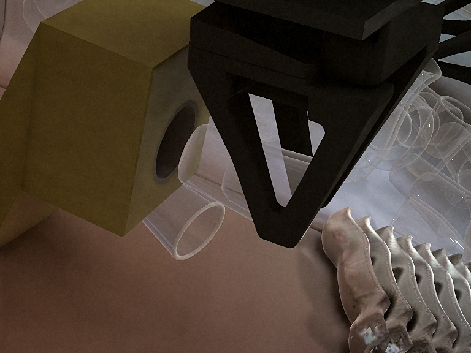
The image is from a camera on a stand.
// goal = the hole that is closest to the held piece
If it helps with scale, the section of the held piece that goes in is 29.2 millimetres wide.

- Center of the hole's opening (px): [175, 142]
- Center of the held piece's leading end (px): [192, 152]
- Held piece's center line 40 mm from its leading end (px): [285, 192]
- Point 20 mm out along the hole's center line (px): [221, 162]
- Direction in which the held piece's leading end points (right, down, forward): [-0.89, -0.38, 0.25]
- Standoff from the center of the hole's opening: 7 mm
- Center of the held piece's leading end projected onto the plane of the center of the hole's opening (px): [177, 145]
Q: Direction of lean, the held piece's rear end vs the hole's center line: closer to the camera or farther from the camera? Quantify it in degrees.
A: Farther, 1°
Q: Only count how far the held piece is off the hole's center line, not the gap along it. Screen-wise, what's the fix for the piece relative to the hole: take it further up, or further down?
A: Take it further up on the screen.
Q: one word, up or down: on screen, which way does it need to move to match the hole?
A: up
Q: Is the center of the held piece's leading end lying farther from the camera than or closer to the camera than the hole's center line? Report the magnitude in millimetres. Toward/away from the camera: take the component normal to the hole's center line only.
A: Farther, 3 mm
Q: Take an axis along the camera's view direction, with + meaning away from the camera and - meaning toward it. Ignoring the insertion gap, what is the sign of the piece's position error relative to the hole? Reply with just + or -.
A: +
